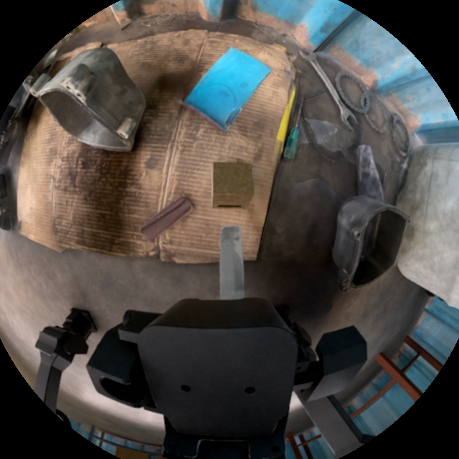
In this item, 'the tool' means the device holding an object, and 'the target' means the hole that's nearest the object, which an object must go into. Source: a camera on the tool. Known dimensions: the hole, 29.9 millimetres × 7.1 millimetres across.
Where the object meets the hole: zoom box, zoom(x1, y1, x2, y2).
zoom(160, 180, 300, 320)
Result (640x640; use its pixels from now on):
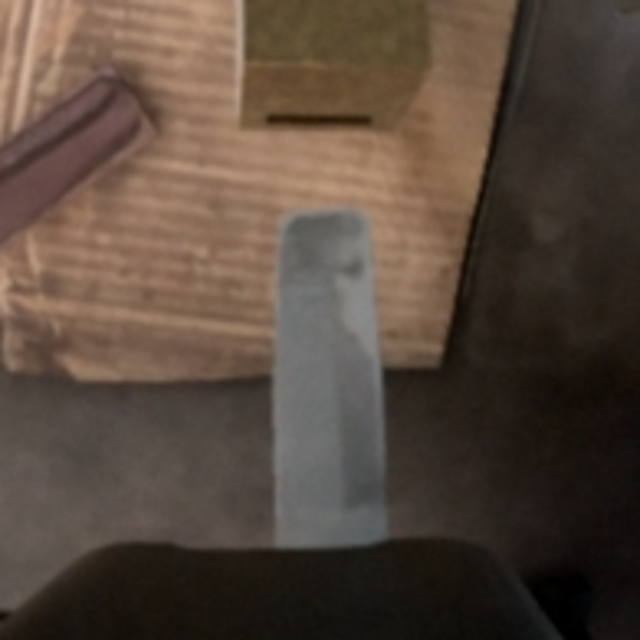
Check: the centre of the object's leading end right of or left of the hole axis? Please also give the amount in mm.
Right, 0.3 mm
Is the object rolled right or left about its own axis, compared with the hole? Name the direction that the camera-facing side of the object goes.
Left
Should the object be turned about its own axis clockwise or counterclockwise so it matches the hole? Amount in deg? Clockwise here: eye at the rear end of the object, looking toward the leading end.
Clockwise, 13°
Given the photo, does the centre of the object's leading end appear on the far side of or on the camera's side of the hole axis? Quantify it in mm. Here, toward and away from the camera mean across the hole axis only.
Unclear from this view: somewhere between 16.0 mm to the camera's side and 5.0 mm to the camera's side. I'd look again from closer, or from another side.
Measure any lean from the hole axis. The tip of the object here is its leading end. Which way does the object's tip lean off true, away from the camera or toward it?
Away
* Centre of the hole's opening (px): (320, 119)
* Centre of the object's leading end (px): (324, 209)
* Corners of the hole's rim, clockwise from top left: (266, 114), (376, 116), (371, 125), (264, 123)
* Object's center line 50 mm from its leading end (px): (330, 410)
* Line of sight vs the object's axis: 69°
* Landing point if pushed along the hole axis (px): (320, 106)
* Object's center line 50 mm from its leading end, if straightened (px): (331, 411)
